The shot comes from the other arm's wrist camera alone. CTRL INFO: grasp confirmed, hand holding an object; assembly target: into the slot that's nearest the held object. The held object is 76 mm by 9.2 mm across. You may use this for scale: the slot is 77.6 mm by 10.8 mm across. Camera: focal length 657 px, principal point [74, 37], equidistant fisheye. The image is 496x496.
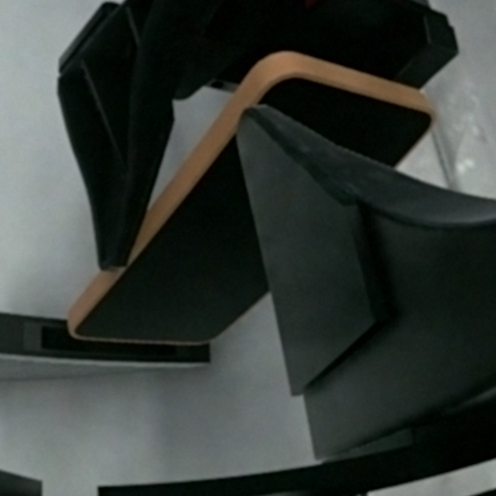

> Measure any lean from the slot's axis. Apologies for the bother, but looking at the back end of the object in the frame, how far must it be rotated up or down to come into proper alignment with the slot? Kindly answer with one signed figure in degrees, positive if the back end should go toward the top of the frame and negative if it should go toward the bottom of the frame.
-21°
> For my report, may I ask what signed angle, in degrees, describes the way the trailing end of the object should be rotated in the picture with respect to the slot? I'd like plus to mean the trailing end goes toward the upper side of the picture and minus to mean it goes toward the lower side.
-21°
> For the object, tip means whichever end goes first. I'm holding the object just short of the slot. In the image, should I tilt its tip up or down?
Up
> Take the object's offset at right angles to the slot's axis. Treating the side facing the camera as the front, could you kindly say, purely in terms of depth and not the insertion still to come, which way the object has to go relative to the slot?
Toward the back
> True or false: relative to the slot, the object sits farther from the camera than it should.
False
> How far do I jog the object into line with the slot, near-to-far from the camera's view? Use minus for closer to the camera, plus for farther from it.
+1.9 mm
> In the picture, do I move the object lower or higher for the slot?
Move it lower in the picture.
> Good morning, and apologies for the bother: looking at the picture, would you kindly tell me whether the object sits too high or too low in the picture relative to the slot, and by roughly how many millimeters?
Too high, by 1.8 mm
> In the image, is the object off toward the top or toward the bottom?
Top
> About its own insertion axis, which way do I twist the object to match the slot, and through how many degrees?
Counterclockwise, through 2 degrees.
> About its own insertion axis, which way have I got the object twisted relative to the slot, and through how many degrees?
Clockwise, through 2 degrees.
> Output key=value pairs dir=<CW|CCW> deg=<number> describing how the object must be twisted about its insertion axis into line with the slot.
dir=CCW deg=2
